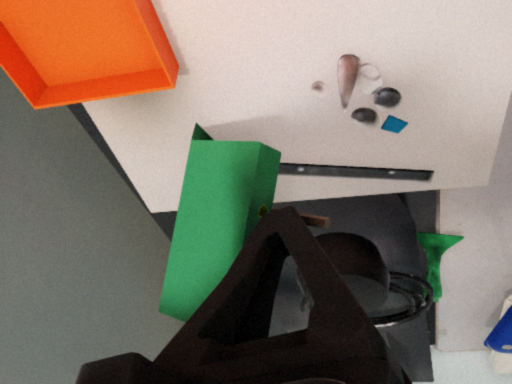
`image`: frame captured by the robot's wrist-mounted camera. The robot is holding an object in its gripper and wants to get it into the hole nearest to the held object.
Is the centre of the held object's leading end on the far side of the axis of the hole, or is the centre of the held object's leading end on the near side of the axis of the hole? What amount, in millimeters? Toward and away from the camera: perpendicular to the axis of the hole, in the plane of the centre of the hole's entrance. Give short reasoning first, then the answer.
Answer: Leading end at (273, 213), hole at (263, 211)
Gap along the axis ≈ 7.8 mm
Pushed straight in, it lands at (257, 211)
Its miss has a component of 5.2 px to the near side
Scale that way ≈ 1.3 px/mm
Offset = 5.2 / 1.3 = 4.0 mm
Answer: 4.0 mm to the near side
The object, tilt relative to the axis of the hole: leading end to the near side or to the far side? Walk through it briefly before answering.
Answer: If it were straight, the object would be seen about 57° from end-on
It's seen about 50° from end-on
Its back end leans 57 - 50 = 7° to the near side, so its leading end points to the far side
Answer: Far side
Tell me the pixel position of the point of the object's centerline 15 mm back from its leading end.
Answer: (302, 218)
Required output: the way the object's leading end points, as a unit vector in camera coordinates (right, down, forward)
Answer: [-0.73, -0.10, 0.68]
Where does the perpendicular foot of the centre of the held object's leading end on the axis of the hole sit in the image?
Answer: (278, 214)
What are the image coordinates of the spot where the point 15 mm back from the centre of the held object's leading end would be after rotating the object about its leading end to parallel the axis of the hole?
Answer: (304, 218)
